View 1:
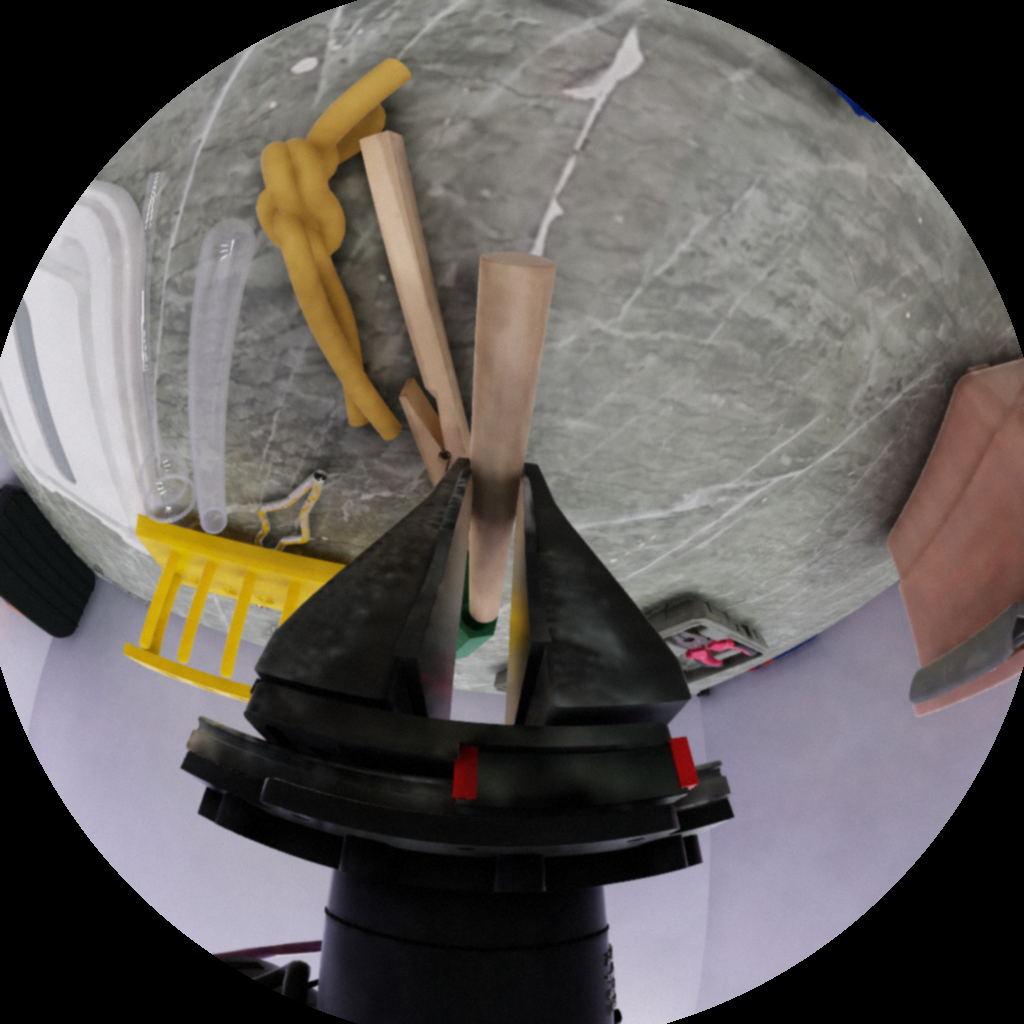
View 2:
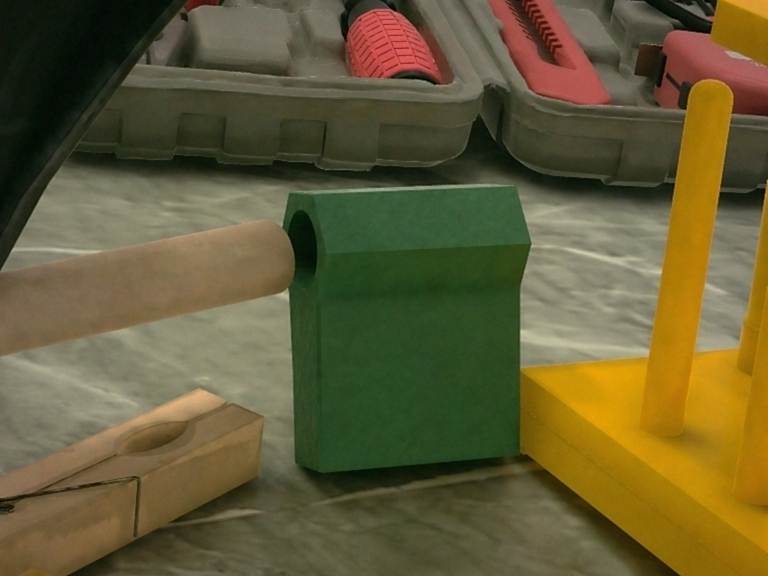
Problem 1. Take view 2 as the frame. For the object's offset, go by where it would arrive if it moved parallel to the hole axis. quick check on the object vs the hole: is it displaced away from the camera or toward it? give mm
away from the camera, 2.7 mm
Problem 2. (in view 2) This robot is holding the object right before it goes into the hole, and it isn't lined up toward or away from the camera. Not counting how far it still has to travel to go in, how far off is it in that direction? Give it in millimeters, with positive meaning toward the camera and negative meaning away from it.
-2.7 mm
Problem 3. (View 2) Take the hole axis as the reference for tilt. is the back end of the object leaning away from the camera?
no
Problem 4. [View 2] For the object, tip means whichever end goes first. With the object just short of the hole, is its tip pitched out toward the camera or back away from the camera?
Back away from the camera
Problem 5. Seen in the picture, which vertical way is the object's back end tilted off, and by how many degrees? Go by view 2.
Down, 7°
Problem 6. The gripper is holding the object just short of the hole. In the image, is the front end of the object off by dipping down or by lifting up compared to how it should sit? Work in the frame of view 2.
up
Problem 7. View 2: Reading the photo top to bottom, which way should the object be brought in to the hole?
Toward the top
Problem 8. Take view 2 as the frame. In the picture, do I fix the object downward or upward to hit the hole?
Fix it upward in the picture.
